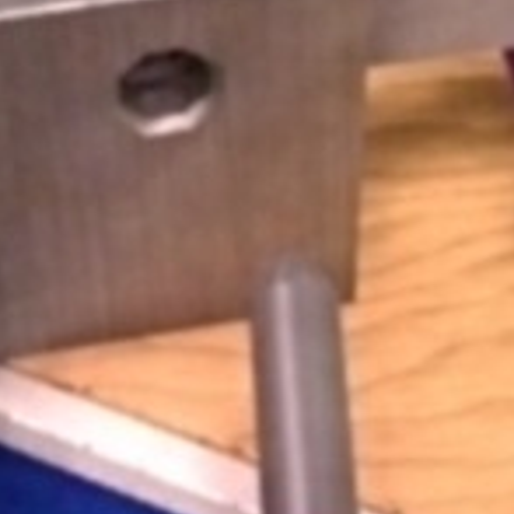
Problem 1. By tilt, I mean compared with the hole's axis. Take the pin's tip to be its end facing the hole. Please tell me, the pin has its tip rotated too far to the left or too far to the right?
Too far to the right.

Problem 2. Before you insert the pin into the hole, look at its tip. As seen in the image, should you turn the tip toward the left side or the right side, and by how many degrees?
The left side, 9 degrees

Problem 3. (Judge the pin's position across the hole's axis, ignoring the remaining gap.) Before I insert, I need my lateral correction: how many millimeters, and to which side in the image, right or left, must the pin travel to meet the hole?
6.8 mm, left

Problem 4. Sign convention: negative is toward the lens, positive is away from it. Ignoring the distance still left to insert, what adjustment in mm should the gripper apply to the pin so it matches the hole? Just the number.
-2.6

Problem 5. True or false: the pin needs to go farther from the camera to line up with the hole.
False

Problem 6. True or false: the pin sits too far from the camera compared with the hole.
True
